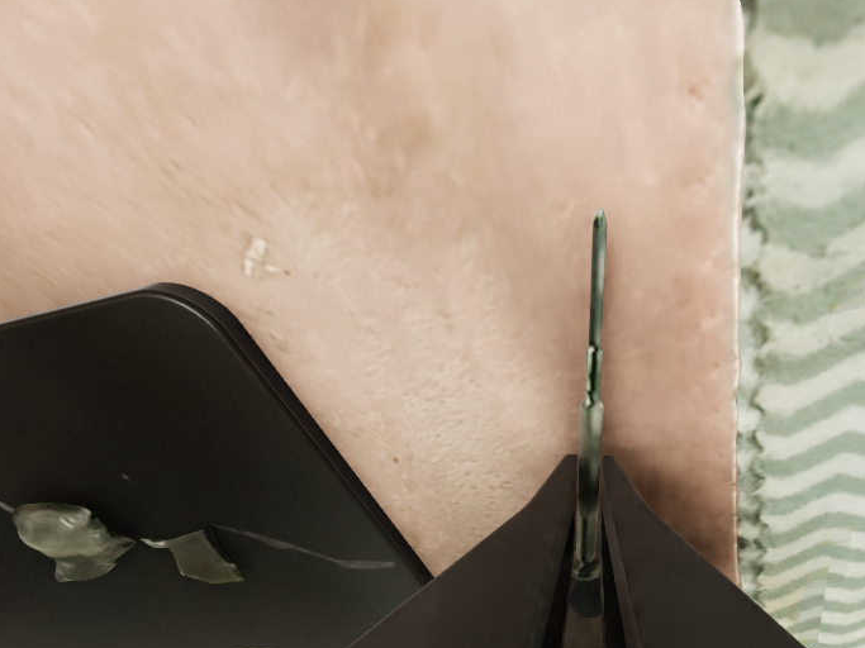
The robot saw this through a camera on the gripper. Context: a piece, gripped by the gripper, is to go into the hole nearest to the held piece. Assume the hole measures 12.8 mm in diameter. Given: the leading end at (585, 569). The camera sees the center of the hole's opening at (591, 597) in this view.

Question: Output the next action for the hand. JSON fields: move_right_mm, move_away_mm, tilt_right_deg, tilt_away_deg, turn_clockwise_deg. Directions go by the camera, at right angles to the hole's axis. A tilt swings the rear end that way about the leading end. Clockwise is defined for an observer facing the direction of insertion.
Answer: {"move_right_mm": 0.1, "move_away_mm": -8.3, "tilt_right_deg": -9, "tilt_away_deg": -4, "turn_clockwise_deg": 0}
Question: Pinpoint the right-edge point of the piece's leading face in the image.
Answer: (600, 567)
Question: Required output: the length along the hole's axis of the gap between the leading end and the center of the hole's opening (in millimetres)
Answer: 2.4 mm
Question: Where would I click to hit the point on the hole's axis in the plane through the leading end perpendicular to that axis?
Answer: (590, 592)
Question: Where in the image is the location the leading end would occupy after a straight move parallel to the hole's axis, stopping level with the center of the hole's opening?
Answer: (586, 573)
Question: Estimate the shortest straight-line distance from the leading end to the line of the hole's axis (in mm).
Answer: 8.3 mm
